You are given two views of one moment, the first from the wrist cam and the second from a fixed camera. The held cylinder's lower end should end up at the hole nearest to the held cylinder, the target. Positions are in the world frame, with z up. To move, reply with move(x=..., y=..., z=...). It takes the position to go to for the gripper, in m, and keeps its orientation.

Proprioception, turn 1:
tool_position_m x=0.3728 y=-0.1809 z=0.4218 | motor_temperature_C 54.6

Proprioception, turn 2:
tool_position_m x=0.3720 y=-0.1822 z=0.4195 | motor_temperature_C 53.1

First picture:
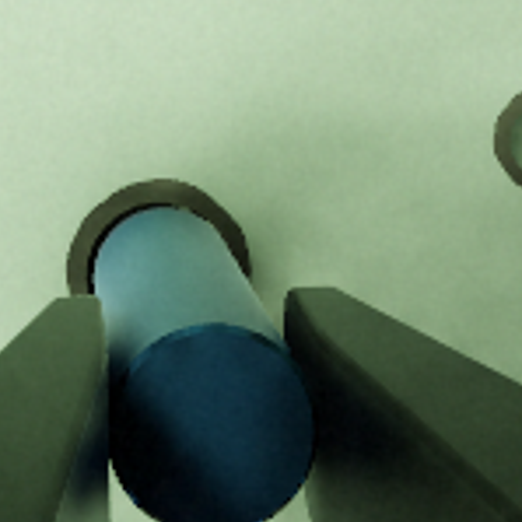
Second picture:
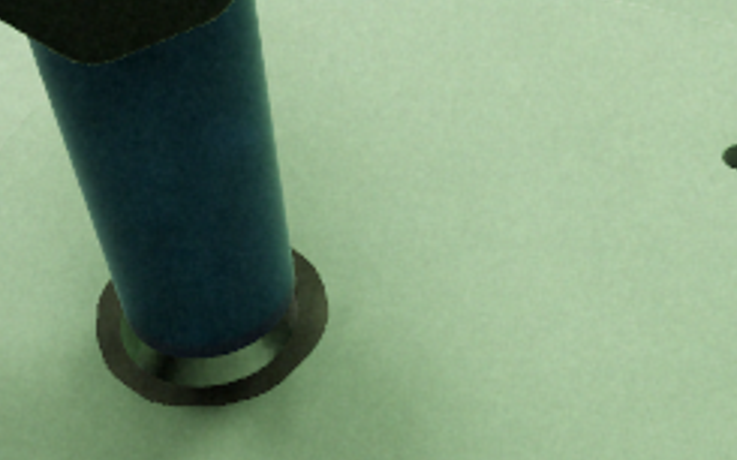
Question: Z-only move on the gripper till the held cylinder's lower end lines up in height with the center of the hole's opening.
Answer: move(x=0.3720, y=-0.1822, z=0.4164)
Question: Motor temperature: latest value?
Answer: 53.1 C
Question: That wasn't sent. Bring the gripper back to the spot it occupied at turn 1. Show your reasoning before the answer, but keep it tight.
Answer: Now at x=0.3720 y=-0.1822 z=0.4195
Move by x=0.0008 y=0.0013 z=0.0023
x: 0.3720 + 0.0008 = 0.3728
y: -0.1822 + 0.0013 = -0.1809
z: 0.4195 + 0.0023 = 0.4218
=> move(x=0.3728, y=-0.1809, z=0.4218)
